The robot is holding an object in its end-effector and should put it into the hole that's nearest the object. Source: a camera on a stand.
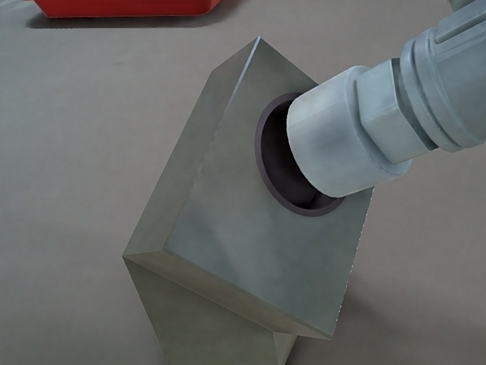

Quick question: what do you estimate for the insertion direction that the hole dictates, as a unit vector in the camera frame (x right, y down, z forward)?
[-0.53, 0.17, 0.83]

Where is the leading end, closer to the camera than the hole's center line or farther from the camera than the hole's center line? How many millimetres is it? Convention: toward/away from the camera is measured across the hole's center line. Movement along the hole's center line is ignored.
Farther, 1.4 mm

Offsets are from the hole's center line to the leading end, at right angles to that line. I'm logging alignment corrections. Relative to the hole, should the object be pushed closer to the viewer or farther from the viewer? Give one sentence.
It should be pushed closer to the viewer.

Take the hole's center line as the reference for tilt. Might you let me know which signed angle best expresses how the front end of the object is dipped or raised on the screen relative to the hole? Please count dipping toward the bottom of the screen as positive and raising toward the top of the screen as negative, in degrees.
+4.5°

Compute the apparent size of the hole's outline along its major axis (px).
113 px

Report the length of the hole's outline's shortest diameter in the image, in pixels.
84 px

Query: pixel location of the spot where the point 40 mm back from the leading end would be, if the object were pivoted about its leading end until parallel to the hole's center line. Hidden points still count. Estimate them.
(433, 107)

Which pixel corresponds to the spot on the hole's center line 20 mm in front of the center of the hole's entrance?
(352, 138)

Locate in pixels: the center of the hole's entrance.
(307, 153)

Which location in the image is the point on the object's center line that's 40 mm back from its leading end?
(446, 90)

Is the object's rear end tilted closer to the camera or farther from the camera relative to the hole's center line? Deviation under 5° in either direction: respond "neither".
Farther

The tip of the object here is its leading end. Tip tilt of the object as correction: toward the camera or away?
As correction, the tip should be tilted 13.9° away from the camera.

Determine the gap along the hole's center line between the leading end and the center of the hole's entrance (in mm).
6.3 mm

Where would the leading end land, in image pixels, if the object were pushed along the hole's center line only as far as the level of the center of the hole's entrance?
(309, 150)

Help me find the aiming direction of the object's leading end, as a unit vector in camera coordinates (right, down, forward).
[-0.68, 0.30, 0.67]
